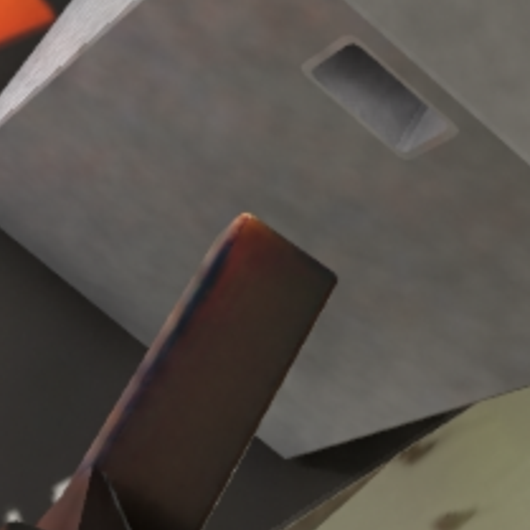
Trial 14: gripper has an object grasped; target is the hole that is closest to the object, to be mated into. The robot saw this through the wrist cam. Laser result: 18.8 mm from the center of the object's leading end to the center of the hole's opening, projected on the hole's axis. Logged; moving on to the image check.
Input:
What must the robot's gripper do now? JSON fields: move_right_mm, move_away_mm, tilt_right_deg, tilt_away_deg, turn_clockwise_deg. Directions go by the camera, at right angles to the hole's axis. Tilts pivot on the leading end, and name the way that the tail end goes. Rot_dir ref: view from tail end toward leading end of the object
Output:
{"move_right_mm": 0.3, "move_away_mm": -0.3, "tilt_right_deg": -1, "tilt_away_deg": 0, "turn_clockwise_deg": 7}

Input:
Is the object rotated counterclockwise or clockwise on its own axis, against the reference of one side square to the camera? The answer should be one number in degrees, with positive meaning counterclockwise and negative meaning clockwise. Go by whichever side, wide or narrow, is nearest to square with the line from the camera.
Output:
-11

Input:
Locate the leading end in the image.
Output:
(280, 253)

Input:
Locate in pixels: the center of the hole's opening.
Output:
(378, 99)

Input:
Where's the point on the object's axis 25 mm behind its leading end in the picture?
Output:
(142, 492)

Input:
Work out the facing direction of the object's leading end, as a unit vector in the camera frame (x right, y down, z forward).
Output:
[0.47, -0.75, 0.47]

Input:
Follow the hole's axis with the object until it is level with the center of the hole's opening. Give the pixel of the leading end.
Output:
(374, 99)
